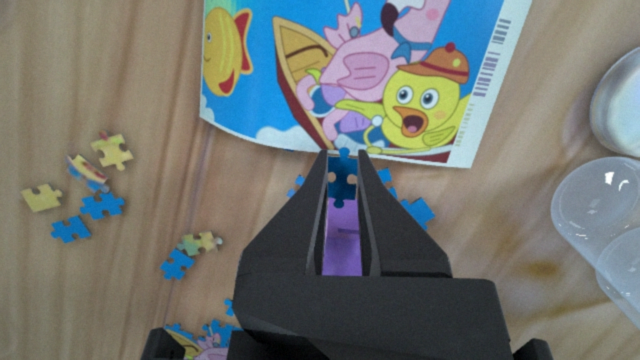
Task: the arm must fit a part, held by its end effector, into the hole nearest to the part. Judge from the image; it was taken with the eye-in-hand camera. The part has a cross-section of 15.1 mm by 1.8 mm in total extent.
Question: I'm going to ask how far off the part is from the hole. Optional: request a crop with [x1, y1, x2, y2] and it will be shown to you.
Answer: [260, 100, 420, 260]
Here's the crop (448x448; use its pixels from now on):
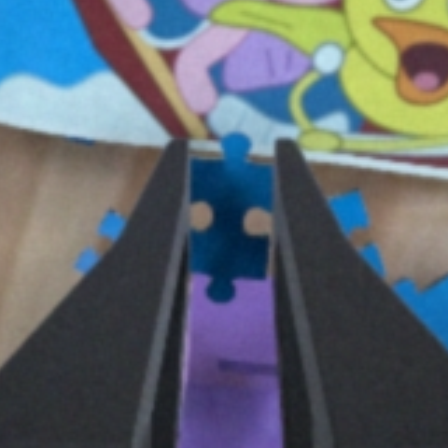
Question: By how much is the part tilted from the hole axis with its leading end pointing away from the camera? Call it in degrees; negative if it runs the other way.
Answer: -8
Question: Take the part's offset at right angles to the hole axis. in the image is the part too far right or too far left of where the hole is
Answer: too far left
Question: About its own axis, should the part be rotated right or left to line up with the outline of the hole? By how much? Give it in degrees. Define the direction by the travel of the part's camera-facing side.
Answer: right, 3°
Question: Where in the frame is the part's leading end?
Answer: (219, 302)
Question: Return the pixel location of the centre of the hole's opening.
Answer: (266, 369)
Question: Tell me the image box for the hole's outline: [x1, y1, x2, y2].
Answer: [217, 358, 316, 381]
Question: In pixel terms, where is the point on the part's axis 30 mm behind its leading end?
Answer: (237, 131)
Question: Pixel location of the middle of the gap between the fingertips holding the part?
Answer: (231, 163)
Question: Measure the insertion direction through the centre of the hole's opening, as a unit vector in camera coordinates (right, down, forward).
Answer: [-0.09, 0.91, 0.41]
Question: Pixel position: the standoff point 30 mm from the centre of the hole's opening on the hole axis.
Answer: (290, 215)
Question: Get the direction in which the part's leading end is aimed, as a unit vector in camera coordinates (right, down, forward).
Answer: [-0.09, 0.96, 0.27]
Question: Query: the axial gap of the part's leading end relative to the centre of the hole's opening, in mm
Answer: 12 mm
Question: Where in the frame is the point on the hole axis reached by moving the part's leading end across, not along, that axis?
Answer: (275, 310)
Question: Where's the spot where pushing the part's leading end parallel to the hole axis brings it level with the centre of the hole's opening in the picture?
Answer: (211, 361)
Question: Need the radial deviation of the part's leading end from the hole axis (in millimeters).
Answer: 10 mm
